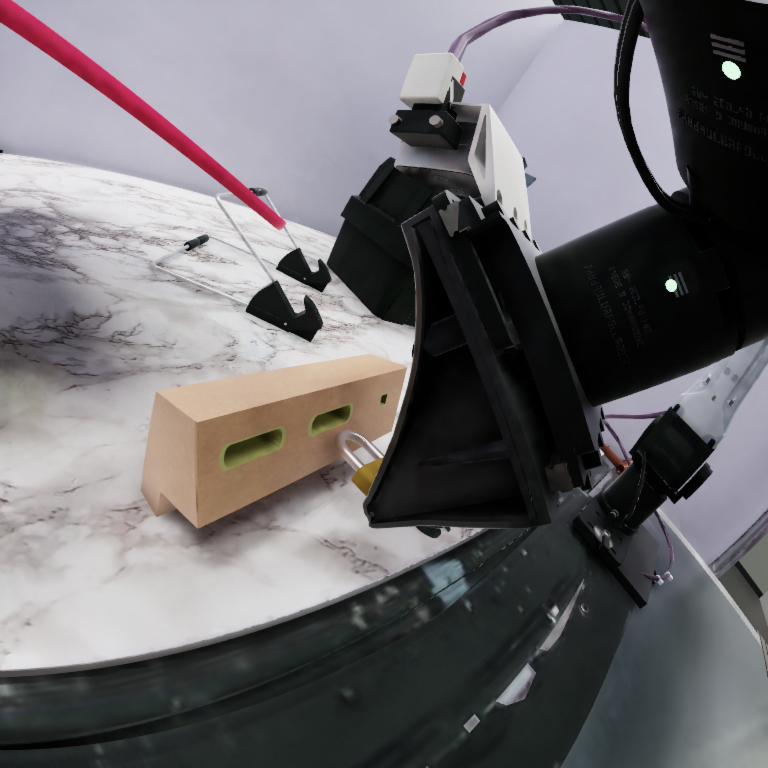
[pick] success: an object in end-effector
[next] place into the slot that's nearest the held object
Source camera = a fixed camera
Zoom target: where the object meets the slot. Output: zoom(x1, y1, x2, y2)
zoom(290, 360, 530, 600)
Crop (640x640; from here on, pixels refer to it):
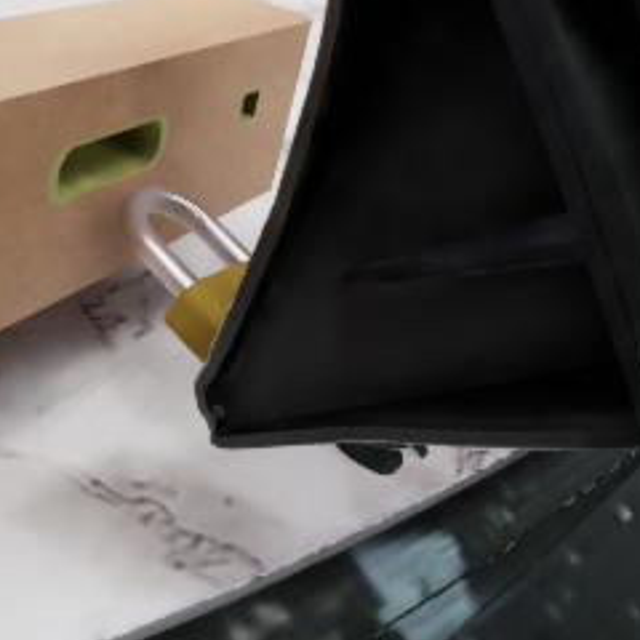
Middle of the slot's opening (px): (112, 157)
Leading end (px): (134, 190)
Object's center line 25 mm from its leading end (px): (225, 284)
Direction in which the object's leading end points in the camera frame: [-0.69, -0.64, 0.34]
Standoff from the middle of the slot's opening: 0 mm
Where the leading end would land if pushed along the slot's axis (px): (133, 189)
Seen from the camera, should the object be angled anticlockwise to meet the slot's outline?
Yes
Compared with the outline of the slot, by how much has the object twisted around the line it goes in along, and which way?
Clockwise, 7°.
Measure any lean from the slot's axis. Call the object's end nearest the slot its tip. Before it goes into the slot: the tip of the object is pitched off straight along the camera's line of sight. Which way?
Toward the lens
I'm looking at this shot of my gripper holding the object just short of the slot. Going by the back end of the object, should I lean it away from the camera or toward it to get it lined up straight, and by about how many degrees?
Toward the camera, 8°
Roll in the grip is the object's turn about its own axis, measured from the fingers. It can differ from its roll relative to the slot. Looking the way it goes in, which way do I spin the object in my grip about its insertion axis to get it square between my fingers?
Counterclockwise
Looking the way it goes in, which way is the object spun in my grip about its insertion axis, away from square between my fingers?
Clockwise
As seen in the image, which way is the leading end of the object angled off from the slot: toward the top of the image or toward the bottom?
top
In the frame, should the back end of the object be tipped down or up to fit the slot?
up
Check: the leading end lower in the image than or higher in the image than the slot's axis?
Lower
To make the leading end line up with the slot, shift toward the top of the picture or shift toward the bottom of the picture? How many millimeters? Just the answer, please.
4 mm up
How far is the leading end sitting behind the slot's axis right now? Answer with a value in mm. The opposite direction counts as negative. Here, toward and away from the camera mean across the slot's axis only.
12
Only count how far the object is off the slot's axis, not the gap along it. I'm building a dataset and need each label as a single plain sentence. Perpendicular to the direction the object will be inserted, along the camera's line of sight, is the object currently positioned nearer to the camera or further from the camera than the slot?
It is positioned further from the camera.
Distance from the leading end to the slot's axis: 13 mm
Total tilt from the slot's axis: 21°
